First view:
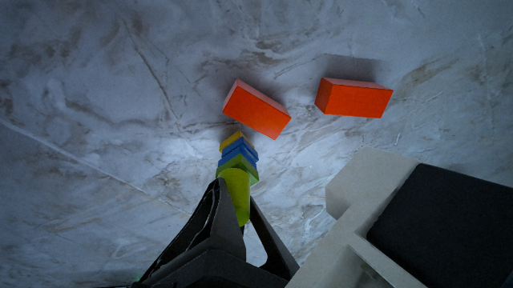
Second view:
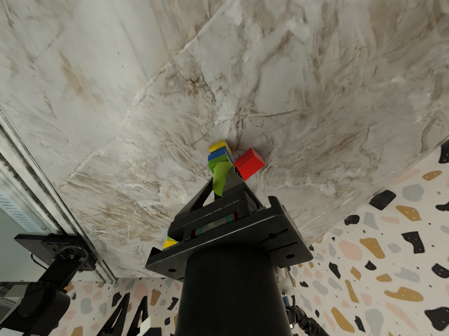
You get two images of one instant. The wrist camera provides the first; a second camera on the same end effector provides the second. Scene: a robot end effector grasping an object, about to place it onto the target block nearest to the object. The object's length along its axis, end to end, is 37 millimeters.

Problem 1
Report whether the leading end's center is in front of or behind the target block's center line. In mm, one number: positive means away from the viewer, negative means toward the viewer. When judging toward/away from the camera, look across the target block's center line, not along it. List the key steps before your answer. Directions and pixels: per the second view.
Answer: The second view: leading end at (224, 170), target block at (221, 170)
The first view: leading end at (233, 179), target block at (237, 180)
Let g be the gap along the axis, d the offset away from the second view's camera, and s the offset to the right in the second view
s ≈ 4.1 mm
In the second view it looks 0.1 mm out along the axis: 0.62 g + 0.79 d - 0.01 s = 0.1
In the first view it looks -0.6 mm out along the axis: 0.66 g - 0.21 d - 0.72 s = -0.6
Solving: g = 2.9 mm, d = -2.1 mm
=> -2.1
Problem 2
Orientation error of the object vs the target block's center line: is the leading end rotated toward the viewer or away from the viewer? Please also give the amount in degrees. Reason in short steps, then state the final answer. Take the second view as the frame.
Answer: If it were straight, the object would be seen about 38° from end-on
It's seen about 33° from end-on
Its back end leans 38 - 33 = 5° toward the viewer, so its leading end points away from the viewer
=> 5° away
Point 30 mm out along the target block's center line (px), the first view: (237, 206)
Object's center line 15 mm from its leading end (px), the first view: (232, 193)
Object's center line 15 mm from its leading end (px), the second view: (224, 176)
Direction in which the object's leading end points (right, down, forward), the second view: [0.01, -0.53, 0.85]
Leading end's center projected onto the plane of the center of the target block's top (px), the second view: (224, 168)
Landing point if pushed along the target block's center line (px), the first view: (233, 177)
